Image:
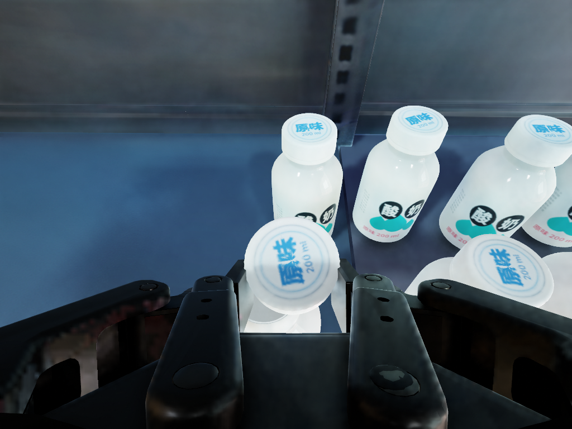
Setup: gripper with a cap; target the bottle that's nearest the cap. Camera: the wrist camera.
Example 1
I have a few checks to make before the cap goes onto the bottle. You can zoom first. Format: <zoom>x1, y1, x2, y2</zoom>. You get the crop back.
<zoom>200, 190, 390, 380</zoom>
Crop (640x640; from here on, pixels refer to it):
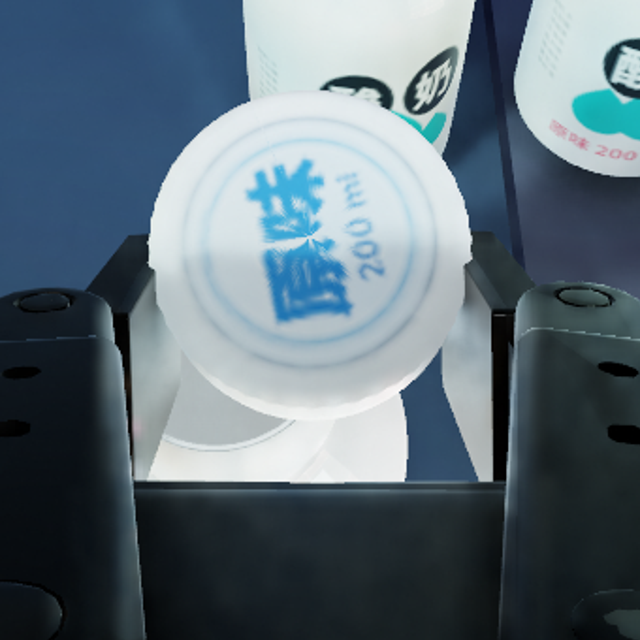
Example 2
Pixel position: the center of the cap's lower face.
[309, 266]
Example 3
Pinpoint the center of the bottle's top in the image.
[219, 335]
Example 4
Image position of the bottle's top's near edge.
[224, 459]
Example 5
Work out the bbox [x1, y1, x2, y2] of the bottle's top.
[100, 229, 340, 458]
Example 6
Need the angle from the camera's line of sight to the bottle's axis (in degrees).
24
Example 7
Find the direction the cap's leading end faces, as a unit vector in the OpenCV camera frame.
[0.02, 0.38, 0.93]
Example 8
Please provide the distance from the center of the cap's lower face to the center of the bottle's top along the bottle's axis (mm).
8
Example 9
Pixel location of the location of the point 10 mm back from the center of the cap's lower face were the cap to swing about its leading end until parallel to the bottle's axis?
[310, 229]
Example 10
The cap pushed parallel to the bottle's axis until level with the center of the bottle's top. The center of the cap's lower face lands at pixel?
[309, 293]
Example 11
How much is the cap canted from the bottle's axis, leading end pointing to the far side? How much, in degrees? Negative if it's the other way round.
15
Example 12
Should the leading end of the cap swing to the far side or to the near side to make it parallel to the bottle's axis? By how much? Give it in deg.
15° to the near side
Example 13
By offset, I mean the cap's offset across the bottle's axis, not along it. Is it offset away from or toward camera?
Away
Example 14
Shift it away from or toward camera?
Toward
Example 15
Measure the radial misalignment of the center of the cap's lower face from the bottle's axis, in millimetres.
14
